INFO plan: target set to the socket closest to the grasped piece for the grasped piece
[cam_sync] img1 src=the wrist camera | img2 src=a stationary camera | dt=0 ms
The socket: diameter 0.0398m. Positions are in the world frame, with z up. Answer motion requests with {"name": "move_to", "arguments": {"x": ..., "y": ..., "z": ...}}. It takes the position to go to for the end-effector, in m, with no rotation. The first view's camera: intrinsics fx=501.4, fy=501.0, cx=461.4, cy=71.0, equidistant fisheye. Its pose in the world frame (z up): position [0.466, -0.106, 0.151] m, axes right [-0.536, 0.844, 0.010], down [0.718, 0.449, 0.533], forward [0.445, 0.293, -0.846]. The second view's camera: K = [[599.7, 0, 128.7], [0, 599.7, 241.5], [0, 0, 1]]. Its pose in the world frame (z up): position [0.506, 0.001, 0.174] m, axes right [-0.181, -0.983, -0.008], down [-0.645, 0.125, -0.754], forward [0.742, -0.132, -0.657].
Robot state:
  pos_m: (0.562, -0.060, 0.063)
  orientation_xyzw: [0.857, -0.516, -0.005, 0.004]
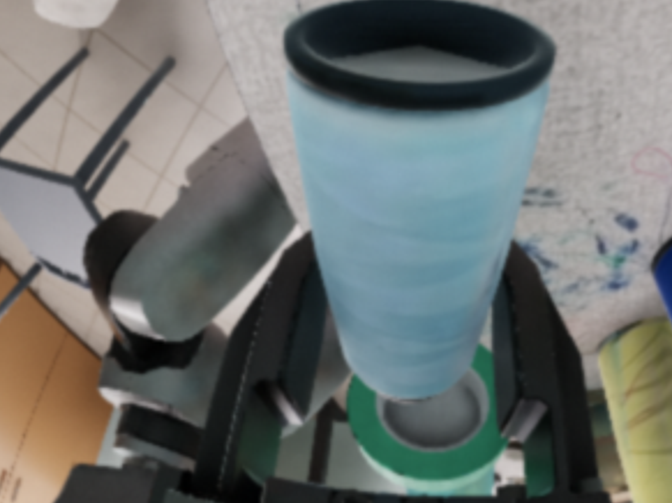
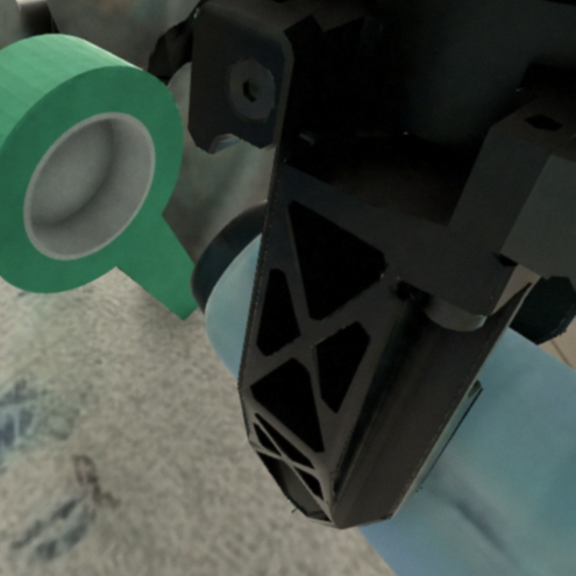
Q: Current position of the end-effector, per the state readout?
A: (0.562, -0.060, 0.063)
